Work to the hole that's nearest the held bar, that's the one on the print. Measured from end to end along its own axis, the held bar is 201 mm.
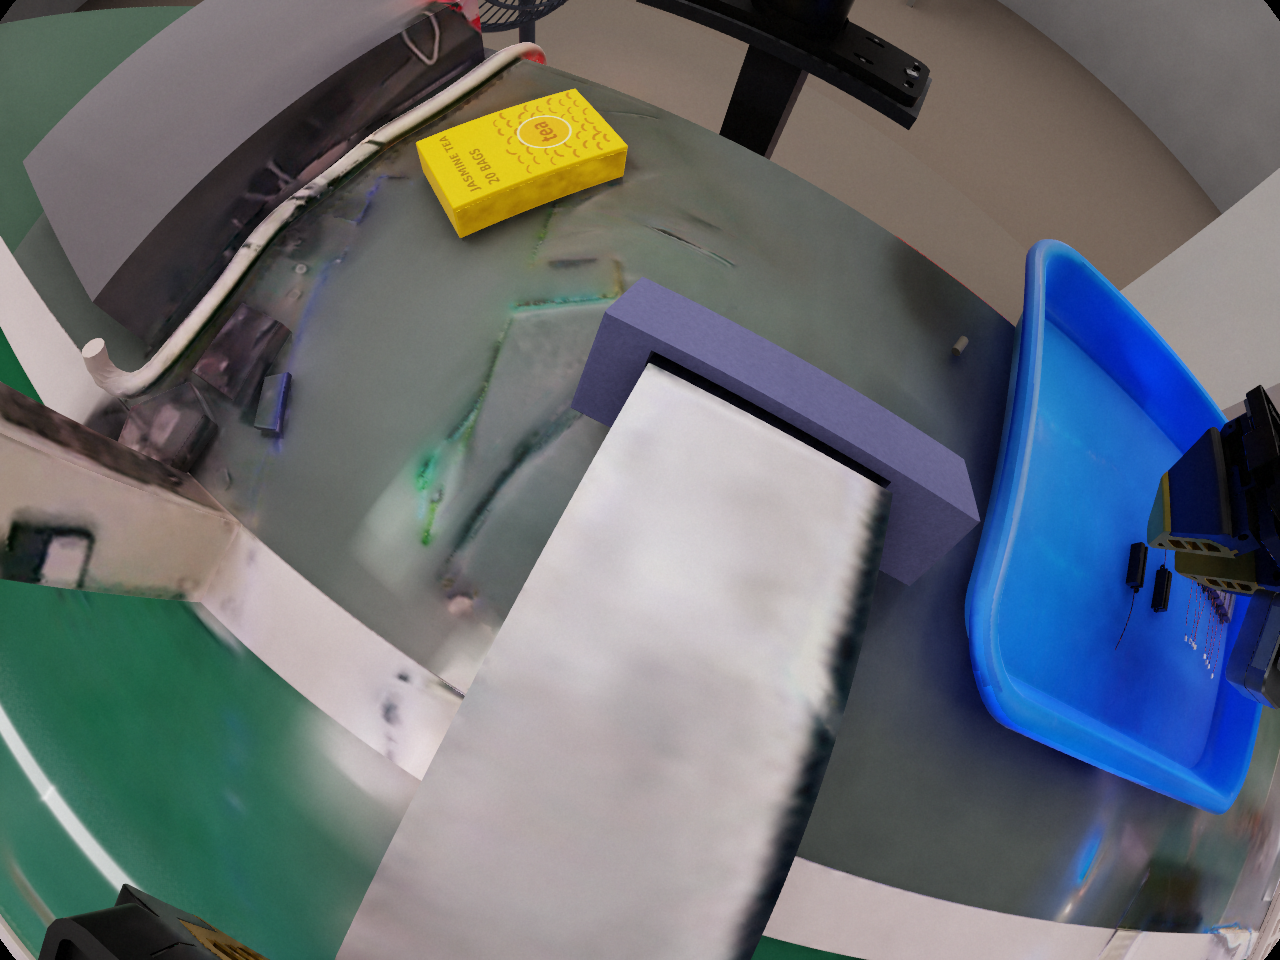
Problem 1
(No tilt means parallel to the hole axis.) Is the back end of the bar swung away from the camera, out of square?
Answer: Yes

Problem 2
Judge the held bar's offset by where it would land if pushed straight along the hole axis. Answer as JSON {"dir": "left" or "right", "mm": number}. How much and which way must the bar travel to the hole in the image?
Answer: {"dir": "left", "mm": 0.9}

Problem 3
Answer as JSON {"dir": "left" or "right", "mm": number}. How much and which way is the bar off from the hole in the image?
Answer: {"dir": "right", "mm": 0.9}

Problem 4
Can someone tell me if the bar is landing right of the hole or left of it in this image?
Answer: It's landing right of it.

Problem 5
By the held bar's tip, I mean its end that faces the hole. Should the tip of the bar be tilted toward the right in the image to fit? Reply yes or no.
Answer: no

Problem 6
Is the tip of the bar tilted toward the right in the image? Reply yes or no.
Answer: yes

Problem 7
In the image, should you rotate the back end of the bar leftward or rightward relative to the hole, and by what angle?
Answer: Rightward, 5°
